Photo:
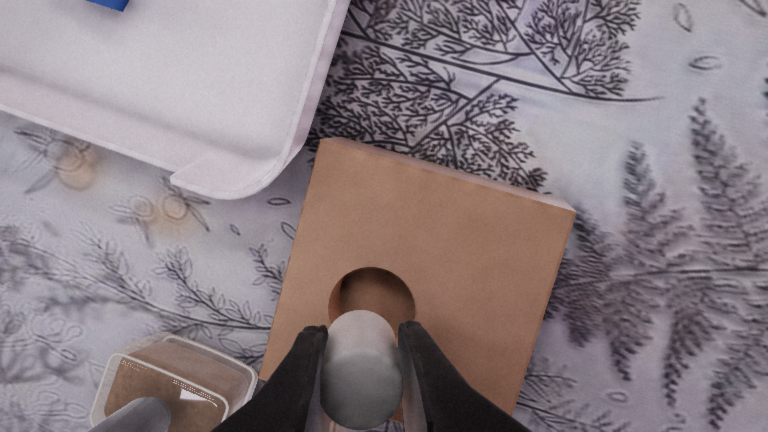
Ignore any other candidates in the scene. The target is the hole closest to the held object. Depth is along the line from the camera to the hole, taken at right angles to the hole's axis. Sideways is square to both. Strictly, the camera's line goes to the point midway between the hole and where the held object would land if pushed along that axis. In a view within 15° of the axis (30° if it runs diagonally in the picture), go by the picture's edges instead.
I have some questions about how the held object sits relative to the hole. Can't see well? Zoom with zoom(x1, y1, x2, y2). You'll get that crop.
zoom(260, 212, 480, 432)
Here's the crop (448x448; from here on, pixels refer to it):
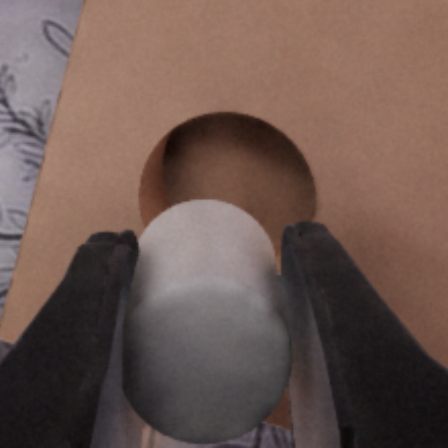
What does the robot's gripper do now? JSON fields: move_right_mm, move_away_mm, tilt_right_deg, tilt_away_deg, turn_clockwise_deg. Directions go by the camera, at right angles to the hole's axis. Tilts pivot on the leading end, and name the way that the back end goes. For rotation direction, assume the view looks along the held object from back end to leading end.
{"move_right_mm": -1.5, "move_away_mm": -2.5, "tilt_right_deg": -7, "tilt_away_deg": 5, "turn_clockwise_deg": 0}
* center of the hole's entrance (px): (227, 200)
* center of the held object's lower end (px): (204, 269)
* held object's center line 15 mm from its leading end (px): (204, 313)
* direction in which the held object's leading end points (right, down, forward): [-0.03, -0.10, 0.99]
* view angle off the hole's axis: 16°
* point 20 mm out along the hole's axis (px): (198, 249)
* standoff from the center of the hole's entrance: 0.0172 m
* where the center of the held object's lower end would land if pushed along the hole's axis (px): (228, 225)
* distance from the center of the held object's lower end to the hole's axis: 0.0029 m
